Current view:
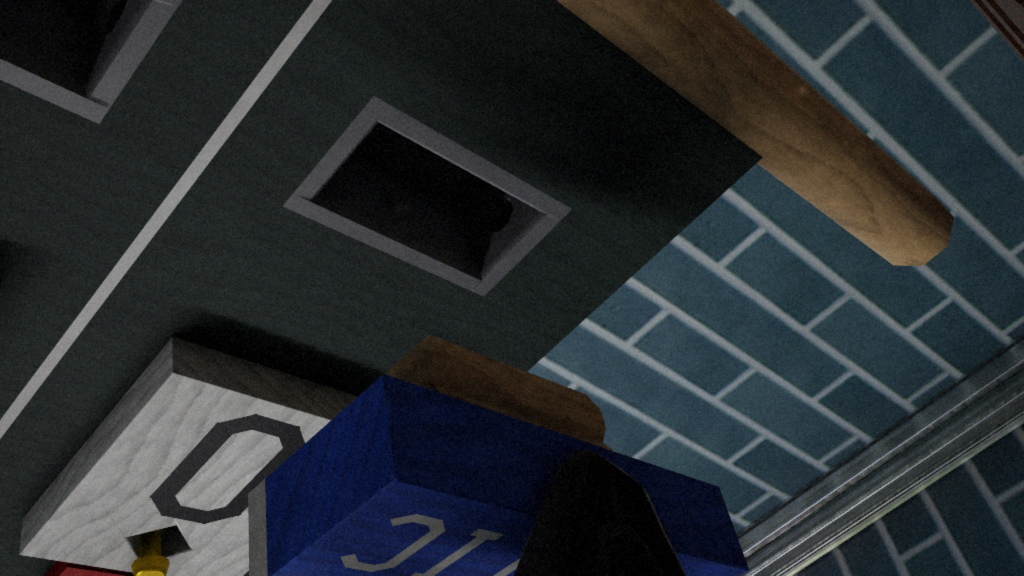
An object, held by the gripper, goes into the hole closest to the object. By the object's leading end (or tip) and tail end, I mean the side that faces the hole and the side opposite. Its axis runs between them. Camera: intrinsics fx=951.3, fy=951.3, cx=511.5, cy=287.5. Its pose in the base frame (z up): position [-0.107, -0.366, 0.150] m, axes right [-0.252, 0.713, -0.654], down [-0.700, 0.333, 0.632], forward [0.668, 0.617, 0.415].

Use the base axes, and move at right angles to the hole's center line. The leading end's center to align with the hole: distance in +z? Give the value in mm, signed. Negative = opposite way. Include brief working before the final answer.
Move right ≈ 1.3 mm, along [0.01, 0.61, -0.79]
Move away from the camera ≈ -12.3 mm, along [-0.01, 0.79, 0.61]
z: 1.3 × -0.79 + -12.3 × 0.61 = -8.5 mm
Final answer: -8.5
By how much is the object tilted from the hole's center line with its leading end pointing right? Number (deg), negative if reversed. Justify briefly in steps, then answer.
Leading end at (484, 388)
30 mm back along its center line: (516, 545)
If it were straight, that would be at (530, 536)
The difference has a component of 16.2 px left
At about 6.43 px/mm, that's 16.2 / 6.43 = 2.5 mm
Its tail end leans asin(2.5 / 30) = 5° that way, so its leading end points right
Final answer: 5
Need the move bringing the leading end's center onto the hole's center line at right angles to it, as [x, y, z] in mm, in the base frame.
[0.1, -8.9, -8.6]
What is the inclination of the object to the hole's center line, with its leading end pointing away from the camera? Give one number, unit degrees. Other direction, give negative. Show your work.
If it were straight, the object would be seen about 53° from end-on
It's seen about 56° from end-on
Its tail end leans 56 - 53 = 3° away from the camera, so its leading end points toward the camera
Final answer: -3
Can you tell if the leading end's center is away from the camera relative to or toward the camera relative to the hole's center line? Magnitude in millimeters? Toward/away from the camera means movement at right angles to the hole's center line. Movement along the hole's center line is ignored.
Away, 12.3 mm
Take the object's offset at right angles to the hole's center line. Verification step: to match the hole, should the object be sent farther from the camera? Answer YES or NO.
NO
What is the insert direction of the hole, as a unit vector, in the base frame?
[1.00, 0.00, 0.01]
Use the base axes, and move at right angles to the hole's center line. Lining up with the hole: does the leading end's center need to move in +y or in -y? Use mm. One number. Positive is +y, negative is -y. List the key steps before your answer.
Move right ≈ 1.3 mm, along [0.01, 0.61, -0.79]
Move away from the camera ≈ -12.3 mm, along [-0.01, 0.79, 0.61]
y: 1.3 × 0.61 + -12.3 × 0.79 = -8.9 mm
Final answer: -8.9
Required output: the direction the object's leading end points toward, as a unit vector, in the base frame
[1.00, 0.01, -0.09]
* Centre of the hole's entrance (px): (434, 207)
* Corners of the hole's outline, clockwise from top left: (378, 121), (545, 214), (481, 278), (312, 200)
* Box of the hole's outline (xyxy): [312, 121, 545, 278]
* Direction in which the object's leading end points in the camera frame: [-0.19, -0.75, 0.63]
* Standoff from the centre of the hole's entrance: 35.6 mm
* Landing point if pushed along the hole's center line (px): (442, 253)
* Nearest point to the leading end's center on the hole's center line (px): (478, 343)
